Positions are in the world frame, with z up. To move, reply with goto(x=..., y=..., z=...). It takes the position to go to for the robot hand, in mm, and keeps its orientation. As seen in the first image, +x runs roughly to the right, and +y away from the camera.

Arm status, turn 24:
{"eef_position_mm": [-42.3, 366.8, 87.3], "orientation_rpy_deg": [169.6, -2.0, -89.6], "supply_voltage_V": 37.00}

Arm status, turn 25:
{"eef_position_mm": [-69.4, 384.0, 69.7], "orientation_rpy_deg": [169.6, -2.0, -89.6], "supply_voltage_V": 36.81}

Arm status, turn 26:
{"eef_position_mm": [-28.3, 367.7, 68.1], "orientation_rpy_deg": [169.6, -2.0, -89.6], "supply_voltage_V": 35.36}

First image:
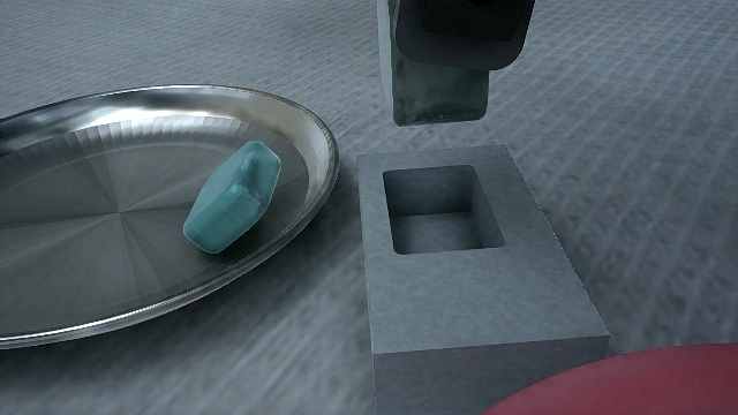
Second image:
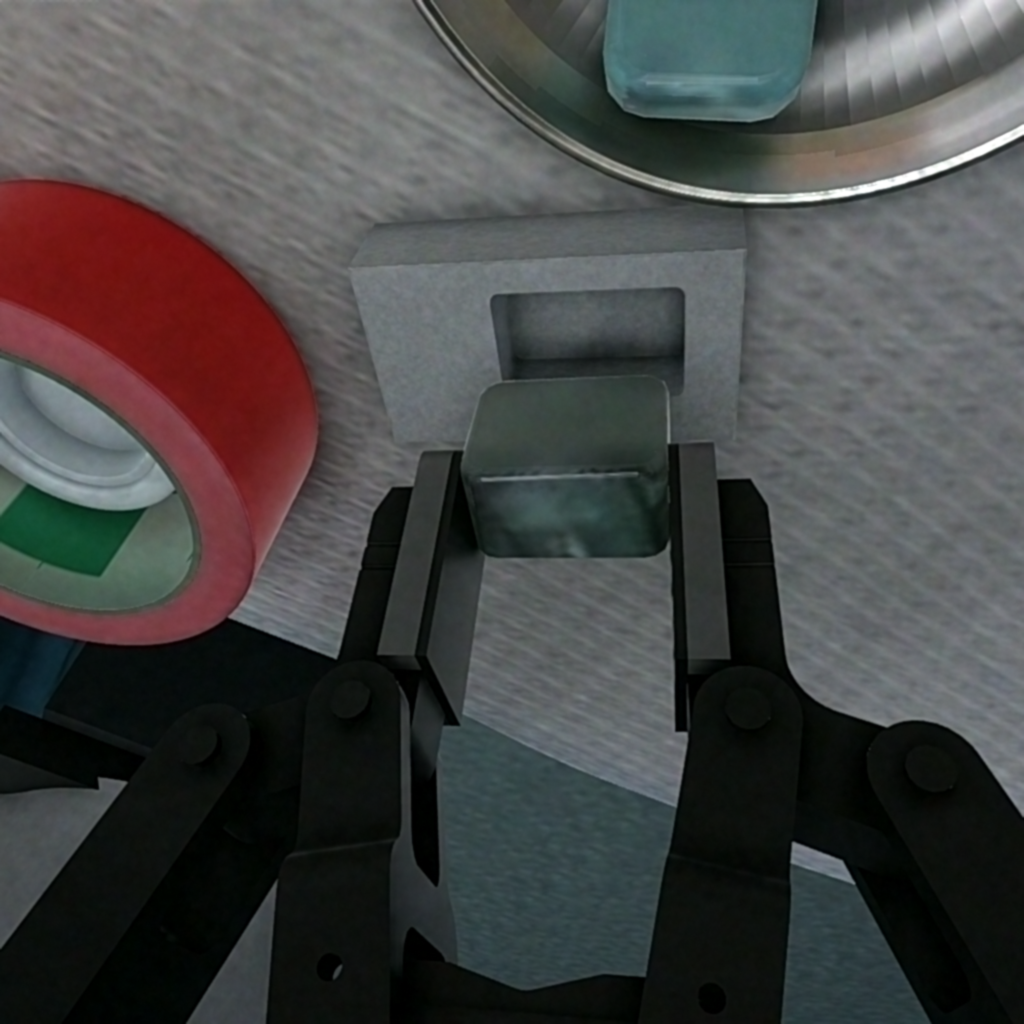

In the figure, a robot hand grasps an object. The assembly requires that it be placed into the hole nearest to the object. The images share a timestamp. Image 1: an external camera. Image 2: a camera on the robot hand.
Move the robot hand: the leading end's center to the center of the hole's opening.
goto(x=-26.2, y=367.0, z=41.5)

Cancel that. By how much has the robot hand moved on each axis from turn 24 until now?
[14.0, 0.9, -19.2]

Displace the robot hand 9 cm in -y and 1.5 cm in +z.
goto(x=-28.3, y=277.7, z=83.1)
